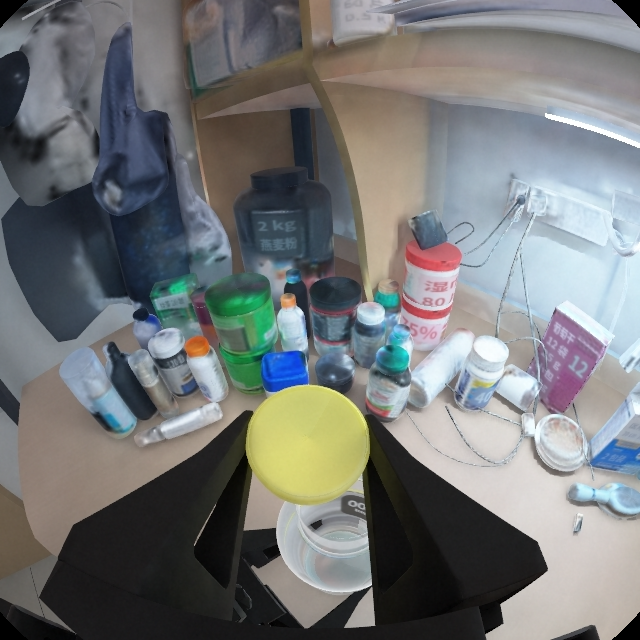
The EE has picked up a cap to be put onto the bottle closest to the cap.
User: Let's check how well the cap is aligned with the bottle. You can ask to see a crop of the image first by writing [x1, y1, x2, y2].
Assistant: [160, 340, 420, 600]
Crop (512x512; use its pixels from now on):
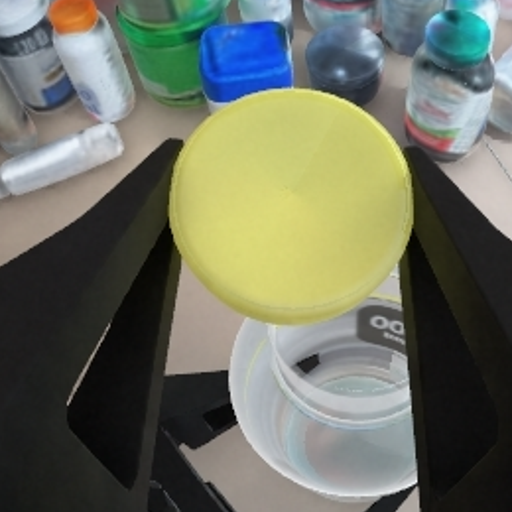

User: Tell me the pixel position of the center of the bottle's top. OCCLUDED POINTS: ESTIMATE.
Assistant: (361, 308)

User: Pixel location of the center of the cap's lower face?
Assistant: (290, 220)

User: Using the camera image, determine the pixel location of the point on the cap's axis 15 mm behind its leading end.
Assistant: (291, 198)

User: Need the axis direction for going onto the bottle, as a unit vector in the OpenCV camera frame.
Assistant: [0.06, 0.80, 0.60]

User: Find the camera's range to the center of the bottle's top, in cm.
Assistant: 11.9 cm

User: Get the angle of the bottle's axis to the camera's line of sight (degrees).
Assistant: 19°

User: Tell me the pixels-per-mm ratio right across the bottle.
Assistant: 5.2

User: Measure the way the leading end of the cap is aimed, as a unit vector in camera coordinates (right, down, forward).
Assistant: [-0.04, 0.64, 0.77]

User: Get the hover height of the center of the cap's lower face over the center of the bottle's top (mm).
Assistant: 11.1 mm

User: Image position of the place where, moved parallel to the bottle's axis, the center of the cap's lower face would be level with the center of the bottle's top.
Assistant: (296, 244)

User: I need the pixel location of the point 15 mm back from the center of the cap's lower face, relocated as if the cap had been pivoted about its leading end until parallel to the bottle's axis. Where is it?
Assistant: (282, 179)

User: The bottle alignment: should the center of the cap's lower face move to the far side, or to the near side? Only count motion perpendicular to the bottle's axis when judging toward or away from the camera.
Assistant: Near side

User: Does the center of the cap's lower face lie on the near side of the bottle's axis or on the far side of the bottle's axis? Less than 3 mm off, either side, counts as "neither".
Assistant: Far side

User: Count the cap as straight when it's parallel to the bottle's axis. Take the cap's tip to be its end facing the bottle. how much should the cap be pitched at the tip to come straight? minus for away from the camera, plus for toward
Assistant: +14°

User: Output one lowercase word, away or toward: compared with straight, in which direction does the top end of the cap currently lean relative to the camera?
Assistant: toward

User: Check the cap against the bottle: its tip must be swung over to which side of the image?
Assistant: Right

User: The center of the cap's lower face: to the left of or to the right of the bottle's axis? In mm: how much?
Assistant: Left, 11.3 mm

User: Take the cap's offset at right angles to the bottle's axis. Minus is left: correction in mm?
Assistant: 11.3 mm
